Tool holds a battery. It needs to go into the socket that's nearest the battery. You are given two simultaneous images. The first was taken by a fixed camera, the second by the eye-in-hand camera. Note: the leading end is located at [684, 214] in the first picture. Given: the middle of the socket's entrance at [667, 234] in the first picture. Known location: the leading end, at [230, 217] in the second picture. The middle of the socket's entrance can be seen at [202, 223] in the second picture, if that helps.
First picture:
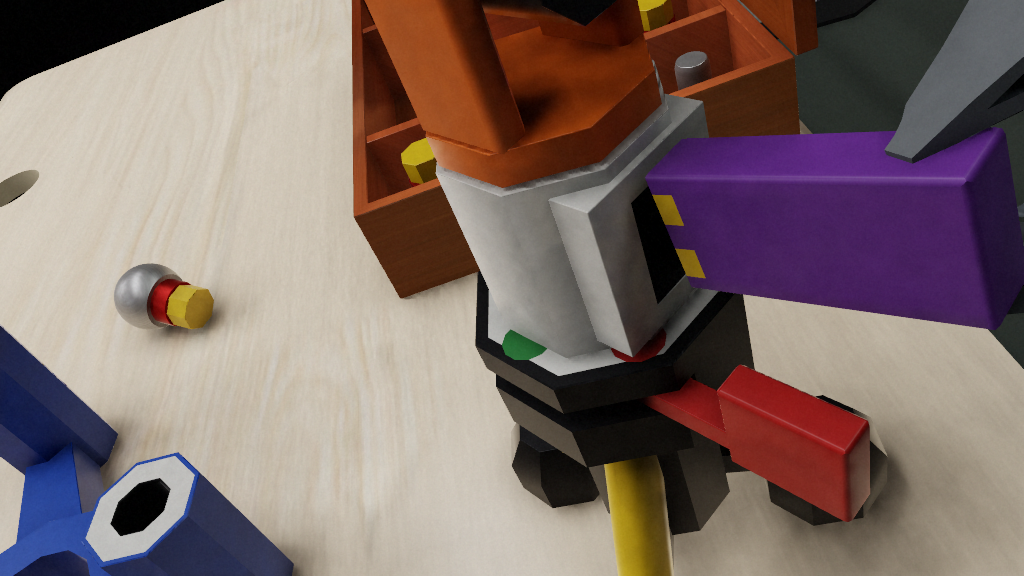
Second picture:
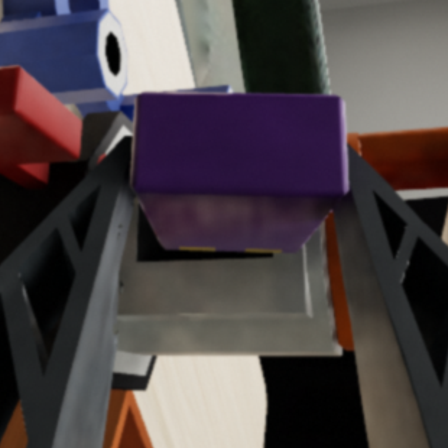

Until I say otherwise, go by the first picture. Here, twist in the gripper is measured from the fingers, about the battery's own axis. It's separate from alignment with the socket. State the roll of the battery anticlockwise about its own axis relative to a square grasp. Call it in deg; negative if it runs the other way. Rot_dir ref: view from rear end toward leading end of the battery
0

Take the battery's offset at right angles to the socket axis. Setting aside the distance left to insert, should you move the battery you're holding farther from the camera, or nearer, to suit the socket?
Farther

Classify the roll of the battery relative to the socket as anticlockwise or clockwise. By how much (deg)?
2° clockwise

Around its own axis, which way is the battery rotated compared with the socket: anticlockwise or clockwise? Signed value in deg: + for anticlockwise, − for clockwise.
-2

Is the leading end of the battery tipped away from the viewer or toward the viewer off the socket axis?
away
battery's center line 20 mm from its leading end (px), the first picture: [790, 220]
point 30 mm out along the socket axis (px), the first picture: [824, 287]
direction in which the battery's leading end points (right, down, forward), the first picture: [-0.63, -0.12, 0.76]
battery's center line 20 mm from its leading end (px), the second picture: [233, 193]
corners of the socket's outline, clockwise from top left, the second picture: [138, 191], [271, 182], [274, 258], [135, 262]
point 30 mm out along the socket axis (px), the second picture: [152, 178]
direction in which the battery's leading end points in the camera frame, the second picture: [0.05, 0.34, 0.94]
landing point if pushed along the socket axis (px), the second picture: [235, 222]
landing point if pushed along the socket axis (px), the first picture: [662, 207]
